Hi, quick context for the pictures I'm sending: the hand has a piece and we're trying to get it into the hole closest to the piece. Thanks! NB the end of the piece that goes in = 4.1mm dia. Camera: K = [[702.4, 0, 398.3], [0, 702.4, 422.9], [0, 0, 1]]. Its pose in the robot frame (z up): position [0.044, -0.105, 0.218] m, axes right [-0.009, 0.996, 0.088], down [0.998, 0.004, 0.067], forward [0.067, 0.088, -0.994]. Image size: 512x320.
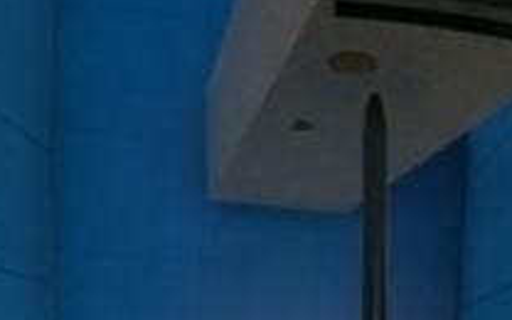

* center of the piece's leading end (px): (374, 93)
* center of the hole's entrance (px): (352, 63)
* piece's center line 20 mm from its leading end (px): (374, 222)
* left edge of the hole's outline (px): (325, 62)
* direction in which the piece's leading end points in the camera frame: [0.00, -1.00, -0.08]
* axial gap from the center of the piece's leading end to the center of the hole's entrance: 3.9 mm
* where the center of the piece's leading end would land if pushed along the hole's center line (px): (375, 68)
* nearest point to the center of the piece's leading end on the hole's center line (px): (352, 89)
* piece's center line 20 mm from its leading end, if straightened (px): (374, 222)

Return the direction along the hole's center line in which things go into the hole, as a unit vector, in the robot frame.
[-1.00, 0.00, 0.00]

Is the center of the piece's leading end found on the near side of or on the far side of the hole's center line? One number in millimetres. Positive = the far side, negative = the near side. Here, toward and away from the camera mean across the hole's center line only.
1.5

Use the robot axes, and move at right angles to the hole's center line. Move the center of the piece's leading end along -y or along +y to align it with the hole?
-y

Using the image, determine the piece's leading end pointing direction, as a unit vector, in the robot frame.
[-1.00, -0.01, 0.01]

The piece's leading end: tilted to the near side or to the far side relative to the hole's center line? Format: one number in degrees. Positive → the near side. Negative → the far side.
1
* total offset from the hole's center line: 3.8 mm
